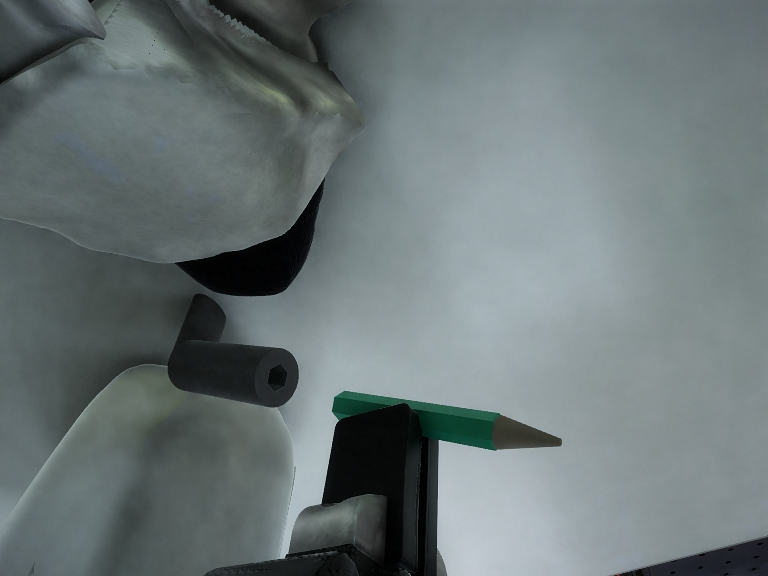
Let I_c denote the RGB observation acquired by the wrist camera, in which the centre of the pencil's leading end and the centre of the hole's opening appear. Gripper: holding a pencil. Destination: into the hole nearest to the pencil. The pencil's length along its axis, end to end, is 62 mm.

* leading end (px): [340, 405]
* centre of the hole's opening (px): [277, 377]
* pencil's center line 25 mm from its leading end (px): [414, 417]
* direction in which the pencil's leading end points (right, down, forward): [-0.80, 0.01, 0.60]
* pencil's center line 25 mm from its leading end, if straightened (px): [414, 418]
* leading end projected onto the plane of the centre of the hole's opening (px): [258, 391]
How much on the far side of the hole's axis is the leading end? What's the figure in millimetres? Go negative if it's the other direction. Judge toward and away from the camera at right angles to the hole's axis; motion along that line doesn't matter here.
-7
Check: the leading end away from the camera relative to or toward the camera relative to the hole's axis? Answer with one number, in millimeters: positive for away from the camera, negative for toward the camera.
-7
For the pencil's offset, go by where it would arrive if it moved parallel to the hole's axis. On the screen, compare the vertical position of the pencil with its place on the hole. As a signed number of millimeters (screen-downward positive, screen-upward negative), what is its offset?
+5 mm
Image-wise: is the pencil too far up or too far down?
Too far down
